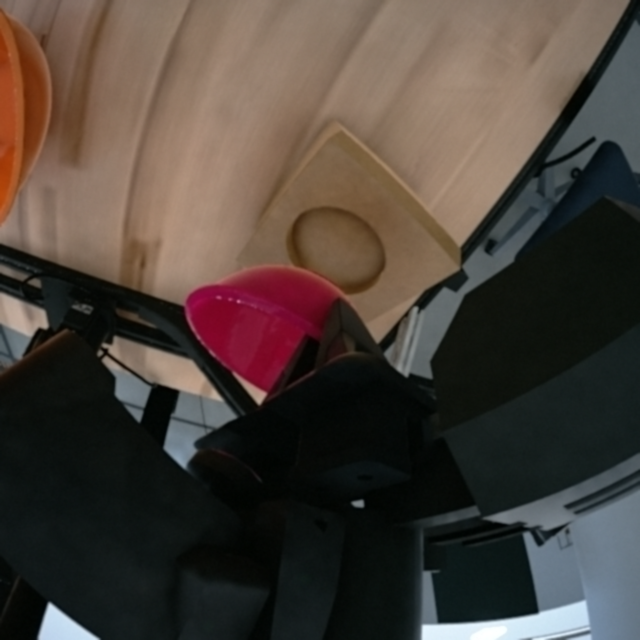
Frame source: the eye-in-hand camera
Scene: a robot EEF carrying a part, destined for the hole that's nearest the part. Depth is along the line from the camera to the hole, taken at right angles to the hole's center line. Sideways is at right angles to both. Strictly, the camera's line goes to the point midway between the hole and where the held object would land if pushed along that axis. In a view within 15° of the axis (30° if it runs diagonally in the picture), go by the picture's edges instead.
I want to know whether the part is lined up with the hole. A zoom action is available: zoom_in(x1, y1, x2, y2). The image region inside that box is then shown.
zoom_in(180, 160, 470, 450)
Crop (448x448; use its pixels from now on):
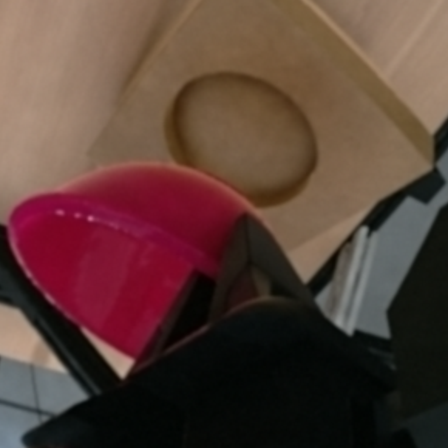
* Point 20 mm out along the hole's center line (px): (221, 171)

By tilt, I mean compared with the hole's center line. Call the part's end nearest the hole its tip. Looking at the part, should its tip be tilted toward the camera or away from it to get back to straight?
away

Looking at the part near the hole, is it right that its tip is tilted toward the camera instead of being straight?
Yes
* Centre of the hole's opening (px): (237, 145)
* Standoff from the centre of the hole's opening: 36.1 mm
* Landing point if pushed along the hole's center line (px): (233, 163)
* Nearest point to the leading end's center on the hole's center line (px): (207, 195)

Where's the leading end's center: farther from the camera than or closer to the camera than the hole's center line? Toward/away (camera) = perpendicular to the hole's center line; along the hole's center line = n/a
Farther

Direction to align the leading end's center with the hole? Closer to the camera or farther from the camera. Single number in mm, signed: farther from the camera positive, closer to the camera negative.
-10.0
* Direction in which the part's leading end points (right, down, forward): [0.41, -0.75, 0.52]
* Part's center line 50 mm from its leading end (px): (145, 315)
